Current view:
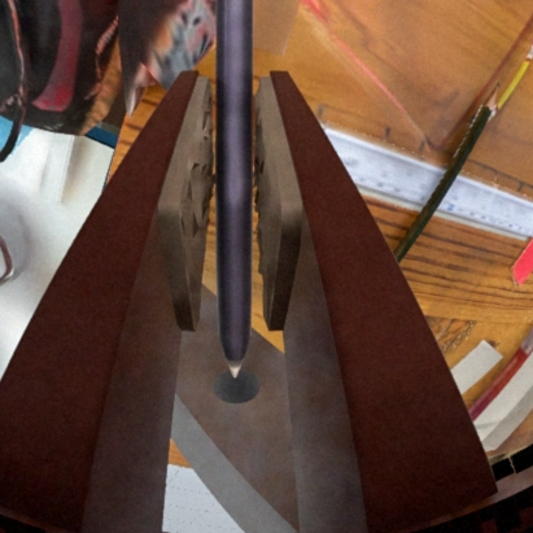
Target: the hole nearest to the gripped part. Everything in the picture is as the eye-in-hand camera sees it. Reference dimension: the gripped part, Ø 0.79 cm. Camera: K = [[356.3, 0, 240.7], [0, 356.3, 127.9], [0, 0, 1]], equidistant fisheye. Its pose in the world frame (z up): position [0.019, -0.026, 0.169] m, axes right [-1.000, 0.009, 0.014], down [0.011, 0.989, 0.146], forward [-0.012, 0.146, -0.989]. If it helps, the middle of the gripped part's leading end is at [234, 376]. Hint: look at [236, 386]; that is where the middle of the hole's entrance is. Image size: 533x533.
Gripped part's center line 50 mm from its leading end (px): [234, 206]
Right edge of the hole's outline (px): [260, 385]
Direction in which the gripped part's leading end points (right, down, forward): [0.00, 0.99, 0.13]
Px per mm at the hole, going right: 3.9
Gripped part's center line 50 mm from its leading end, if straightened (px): [230, 207]
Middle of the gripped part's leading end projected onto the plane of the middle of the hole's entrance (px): [234, 378]
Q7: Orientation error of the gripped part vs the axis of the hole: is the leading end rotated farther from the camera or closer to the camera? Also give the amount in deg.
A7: Closer, 1°
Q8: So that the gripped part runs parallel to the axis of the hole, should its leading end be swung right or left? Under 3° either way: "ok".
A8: ok
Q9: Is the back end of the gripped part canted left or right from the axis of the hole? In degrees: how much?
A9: Right, 1°
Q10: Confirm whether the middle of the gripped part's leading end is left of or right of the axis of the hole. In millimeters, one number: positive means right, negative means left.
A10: 0
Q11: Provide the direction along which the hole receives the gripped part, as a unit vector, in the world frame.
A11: [0.00, 1.00, 0.00]
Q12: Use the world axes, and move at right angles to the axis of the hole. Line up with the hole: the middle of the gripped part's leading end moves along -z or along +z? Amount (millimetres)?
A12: +z, 3 mm
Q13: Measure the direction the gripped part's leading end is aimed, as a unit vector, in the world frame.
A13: [0.01, 1.00, 0.01]
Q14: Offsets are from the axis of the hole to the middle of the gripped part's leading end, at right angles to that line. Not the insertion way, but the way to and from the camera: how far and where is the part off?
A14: 3 mm too far from the camera
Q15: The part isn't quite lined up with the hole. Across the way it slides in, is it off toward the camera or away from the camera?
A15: away
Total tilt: 1°
